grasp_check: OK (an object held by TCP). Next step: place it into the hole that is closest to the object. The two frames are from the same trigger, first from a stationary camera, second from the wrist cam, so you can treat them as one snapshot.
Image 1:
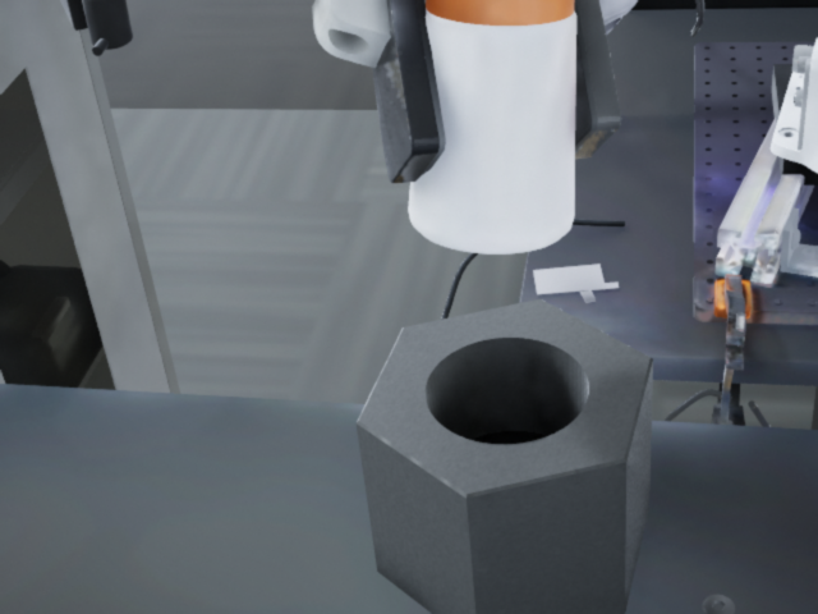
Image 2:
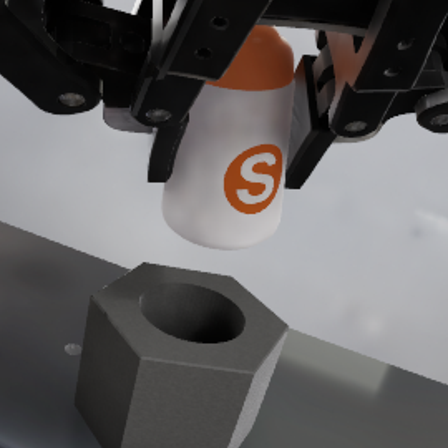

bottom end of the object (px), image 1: (490, 227)
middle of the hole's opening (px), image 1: (506, 388)
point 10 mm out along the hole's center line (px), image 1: (504, 353)
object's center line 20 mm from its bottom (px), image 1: (494, 136)
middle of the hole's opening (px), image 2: (192, 311)
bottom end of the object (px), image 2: (219, 219)
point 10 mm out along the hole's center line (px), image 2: (199, 285)
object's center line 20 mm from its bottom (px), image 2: (227, 159)
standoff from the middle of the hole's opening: 37.4 mm
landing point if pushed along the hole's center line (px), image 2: (192, 324)
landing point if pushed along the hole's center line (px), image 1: (498, 364)
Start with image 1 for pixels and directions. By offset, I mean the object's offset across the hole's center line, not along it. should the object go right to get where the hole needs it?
yes
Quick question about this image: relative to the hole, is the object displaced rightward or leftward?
It's displaced leftward.
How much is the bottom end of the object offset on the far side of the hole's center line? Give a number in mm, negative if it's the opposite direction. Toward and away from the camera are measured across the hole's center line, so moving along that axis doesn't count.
8.3
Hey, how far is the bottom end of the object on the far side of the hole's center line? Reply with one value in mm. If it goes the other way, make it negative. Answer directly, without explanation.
8.3
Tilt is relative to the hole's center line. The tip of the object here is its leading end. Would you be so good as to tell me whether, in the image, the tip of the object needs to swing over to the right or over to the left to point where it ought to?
It needs to swing 5° over to the right.
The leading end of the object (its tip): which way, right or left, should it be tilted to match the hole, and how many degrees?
Right, 5°
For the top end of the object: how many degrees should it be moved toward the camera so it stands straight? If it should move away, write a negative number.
+12°
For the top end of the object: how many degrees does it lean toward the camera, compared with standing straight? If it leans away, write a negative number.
-12°
